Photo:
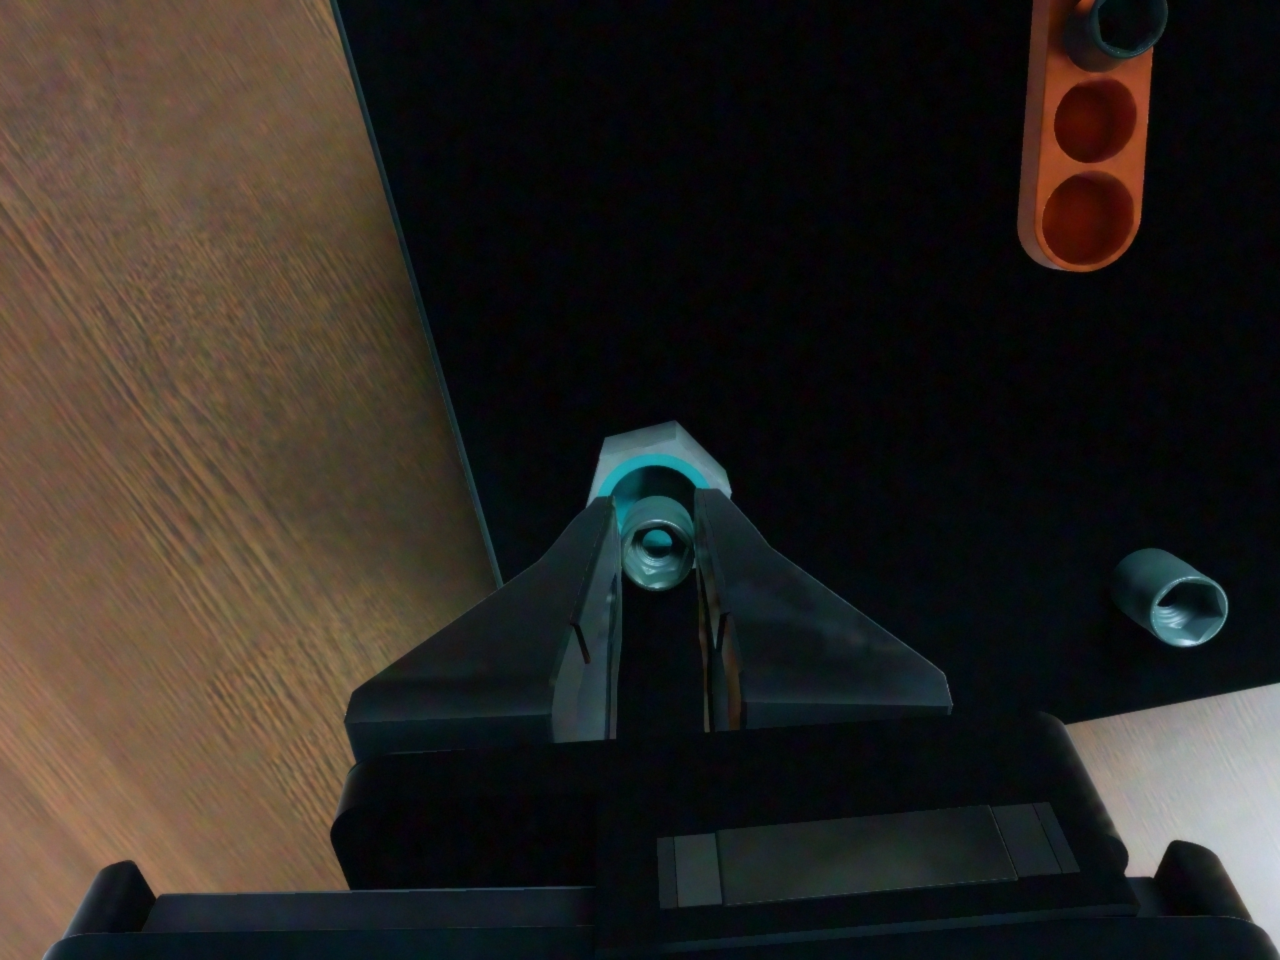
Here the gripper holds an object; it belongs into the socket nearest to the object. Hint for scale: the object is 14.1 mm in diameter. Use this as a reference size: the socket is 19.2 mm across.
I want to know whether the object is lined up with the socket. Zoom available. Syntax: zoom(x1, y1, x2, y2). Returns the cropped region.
zoom(540, 440, 760, 660)
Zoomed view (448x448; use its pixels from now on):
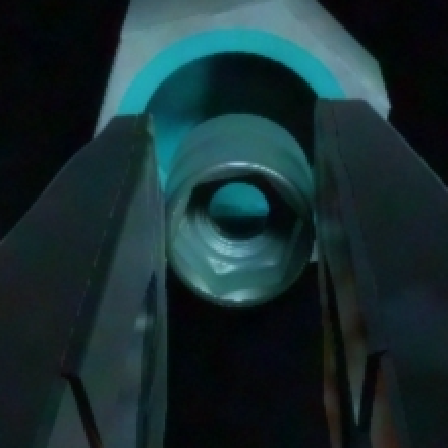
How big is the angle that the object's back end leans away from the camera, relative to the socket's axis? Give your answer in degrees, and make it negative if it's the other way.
-4
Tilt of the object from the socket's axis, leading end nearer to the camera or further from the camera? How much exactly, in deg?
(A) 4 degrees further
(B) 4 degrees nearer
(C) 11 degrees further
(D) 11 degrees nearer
A
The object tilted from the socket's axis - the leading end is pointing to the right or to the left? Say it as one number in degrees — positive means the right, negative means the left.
0
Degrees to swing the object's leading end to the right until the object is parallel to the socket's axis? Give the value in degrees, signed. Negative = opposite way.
0
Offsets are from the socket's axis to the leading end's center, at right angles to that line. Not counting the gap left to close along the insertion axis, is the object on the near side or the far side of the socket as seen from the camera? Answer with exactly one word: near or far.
far
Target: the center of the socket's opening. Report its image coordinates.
(234, 147)
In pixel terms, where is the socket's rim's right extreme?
(333, 149)
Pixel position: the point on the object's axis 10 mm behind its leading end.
(238, 210)
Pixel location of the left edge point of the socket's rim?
(135, 144)
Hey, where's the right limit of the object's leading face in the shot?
(311, 185)
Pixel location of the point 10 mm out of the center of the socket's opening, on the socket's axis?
(233, 177)
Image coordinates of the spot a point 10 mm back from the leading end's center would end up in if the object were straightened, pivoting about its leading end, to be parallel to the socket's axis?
(238, 216)
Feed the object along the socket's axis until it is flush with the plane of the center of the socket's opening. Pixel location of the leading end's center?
(238, 179)
